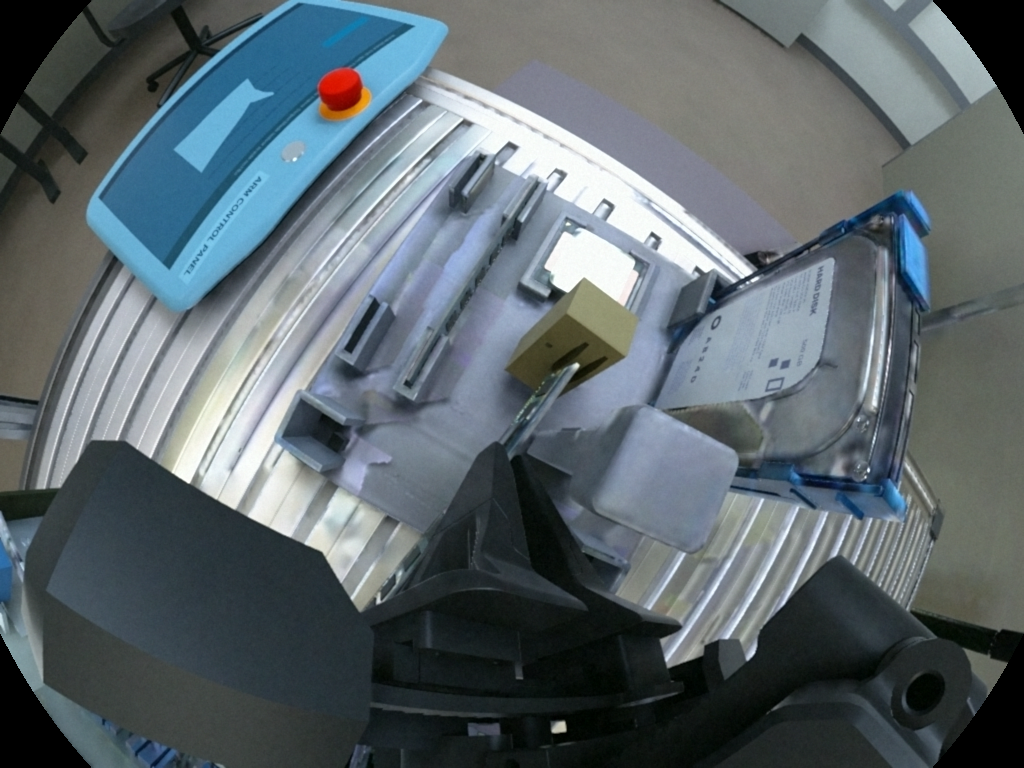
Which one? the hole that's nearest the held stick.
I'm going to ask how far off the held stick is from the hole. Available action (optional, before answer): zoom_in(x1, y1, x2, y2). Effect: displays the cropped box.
zoom_in(260, 280, 680, 700)
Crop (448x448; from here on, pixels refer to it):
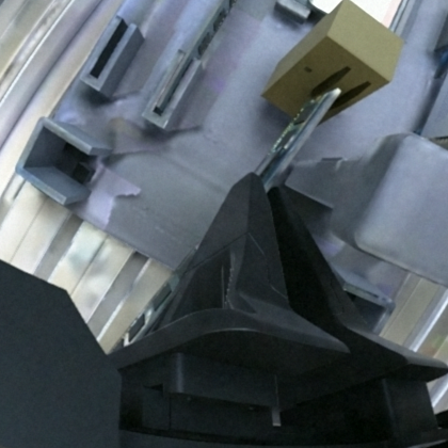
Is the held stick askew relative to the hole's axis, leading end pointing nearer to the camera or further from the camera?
nearer
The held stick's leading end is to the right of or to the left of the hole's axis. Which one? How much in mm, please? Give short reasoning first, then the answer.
Leading end at (321,97), hole at (327,83)
Gap along the axis ≈ 6.9 mm
Pushed straight in, it lands at (327,84)
Its miss has a component of 0.0 px to the left
Scale that way ≈ 2.52 px/mm
Offset = 0.0 / 2.52 = 0.0 mm
=> 0.0 mm
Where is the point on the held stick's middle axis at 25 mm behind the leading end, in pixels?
(283,147)
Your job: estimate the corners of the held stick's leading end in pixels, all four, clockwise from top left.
(305,102), (337,88), (340,91), (307,104)
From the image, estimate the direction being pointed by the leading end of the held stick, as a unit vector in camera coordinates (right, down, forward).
[0.60, -0.74, 0.31]
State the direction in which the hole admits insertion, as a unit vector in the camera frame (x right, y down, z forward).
[0.40, -0.78, 0.48]
